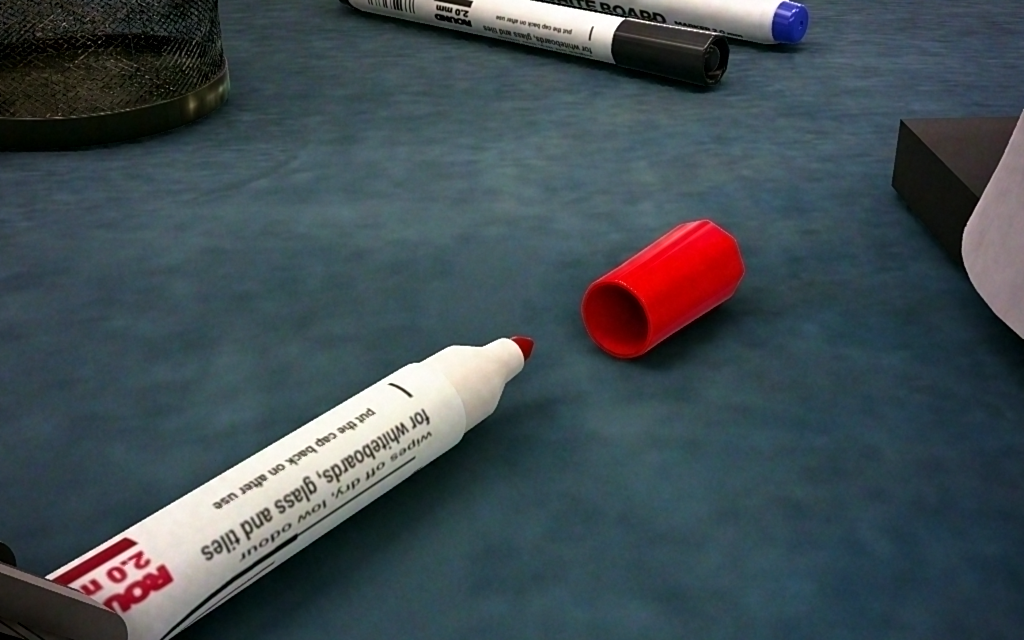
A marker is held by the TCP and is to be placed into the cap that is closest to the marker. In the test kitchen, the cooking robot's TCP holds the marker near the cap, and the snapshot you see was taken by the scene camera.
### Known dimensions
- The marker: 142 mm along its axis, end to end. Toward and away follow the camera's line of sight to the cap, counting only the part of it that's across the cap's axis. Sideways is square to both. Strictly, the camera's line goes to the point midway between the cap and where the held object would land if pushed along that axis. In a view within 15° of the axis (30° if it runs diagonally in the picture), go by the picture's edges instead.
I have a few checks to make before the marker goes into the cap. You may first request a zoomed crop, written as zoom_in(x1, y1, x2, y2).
zoom_in(370, 150, 730, 510)
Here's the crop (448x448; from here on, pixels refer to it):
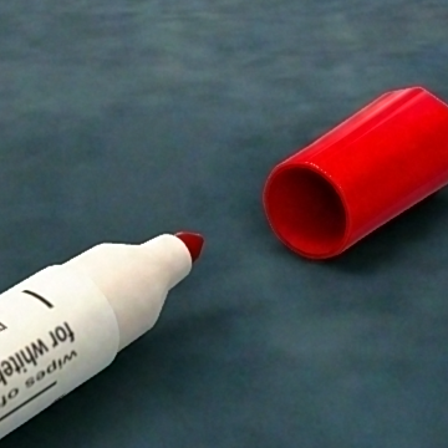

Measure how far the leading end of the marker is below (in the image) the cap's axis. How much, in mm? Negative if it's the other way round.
-4.8

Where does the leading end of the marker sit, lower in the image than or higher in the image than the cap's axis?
higher

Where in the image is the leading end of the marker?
(199, 239)

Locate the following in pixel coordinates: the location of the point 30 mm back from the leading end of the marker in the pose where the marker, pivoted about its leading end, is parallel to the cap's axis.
(53, 331)

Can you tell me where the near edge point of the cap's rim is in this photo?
(336, 191)

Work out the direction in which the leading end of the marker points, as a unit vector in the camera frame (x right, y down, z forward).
[0.60, -0.36, 0.71]

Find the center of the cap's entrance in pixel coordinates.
(306, 210)

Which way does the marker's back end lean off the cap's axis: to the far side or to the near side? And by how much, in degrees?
0 deg

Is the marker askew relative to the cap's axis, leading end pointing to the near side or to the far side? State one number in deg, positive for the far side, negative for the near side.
0

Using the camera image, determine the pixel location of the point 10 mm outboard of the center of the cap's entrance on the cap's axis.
(266, 237)

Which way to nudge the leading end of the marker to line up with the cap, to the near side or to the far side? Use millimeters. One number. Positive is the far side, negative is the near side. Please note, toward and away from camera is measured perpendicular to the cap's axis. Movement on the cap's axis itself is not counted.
-2.8

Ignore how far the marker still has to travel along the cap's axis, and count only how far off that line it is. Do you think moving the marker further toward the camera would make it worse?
No

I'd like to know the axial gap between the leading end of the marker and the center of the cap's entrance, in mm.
18.5 mm
